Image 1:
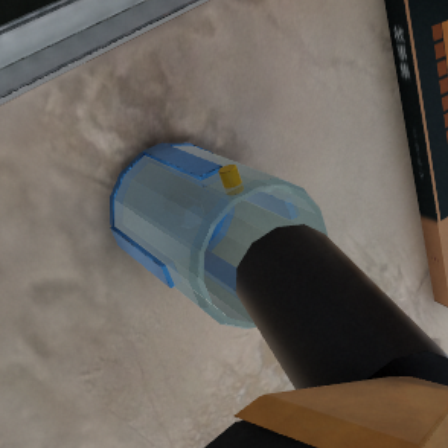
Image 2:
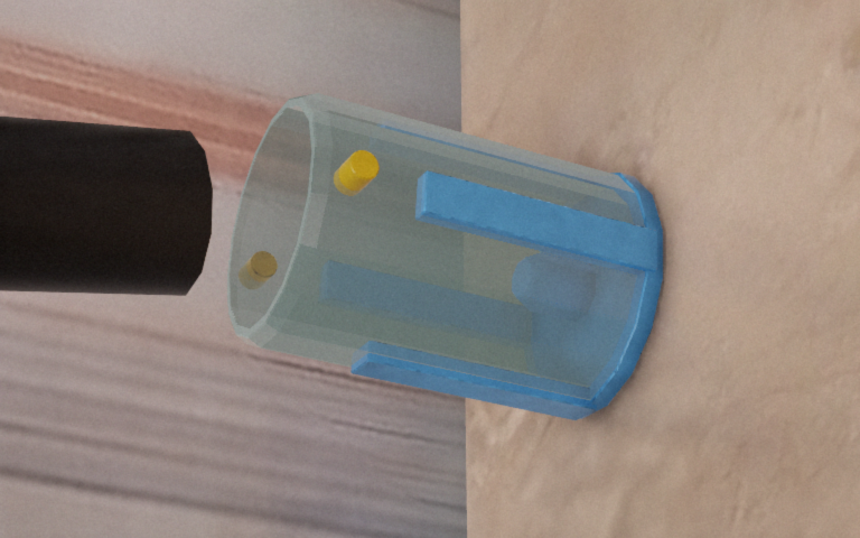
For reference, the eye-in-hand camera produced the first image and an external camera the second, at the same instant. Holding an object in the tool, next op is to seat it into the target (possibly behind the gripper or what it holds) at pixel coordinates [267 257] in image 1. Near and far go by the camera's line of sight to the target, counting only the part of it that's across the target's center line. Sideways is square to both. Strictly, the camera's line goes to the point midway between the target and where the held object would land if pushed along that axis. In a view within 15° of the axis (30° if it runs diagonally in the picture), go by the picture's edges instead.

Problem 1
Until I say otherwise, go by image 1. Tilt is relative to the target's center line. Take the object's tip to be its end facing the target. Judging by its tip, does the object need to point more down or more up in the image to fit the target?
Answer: down

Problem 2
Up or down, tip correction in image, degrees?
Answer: Down 12°

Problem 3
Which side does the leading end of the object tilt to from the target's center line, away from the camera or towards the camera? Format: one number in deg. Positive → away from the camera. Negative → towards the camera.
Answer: 4

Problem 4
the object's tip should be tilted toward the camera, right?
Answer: yes

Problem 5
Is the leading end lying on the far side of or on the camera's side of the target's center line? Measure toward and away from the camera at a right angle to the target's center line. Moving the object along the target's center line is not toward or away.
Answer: Camera's side
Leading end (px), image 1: x=286, y=272
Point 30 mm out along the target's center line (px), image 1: x=320, y=286
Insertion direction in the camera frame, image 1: [-0.64, -0.22, 0.73]
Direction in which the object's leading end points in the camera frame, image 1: [-0.48, -0.37, 0.80]
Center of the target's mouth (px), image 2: x=268, y=216
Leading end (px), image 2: x=181, y=214
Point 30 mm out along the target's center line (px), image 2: x=123, y=181
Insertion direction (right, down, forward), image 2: [0.90, 0.22, 0.37]
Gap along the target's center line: 17.3 mm
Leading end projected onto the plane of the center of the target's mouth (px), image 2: x=263, y=233
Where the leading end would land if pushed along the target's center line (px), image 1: x=258, y=256

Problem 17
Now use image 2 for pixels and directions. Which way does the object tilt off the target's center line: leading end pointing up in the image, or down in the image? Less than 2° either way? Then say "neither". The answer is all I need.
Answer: Up

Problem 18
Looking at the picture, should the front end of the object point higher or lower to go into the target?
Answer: lower
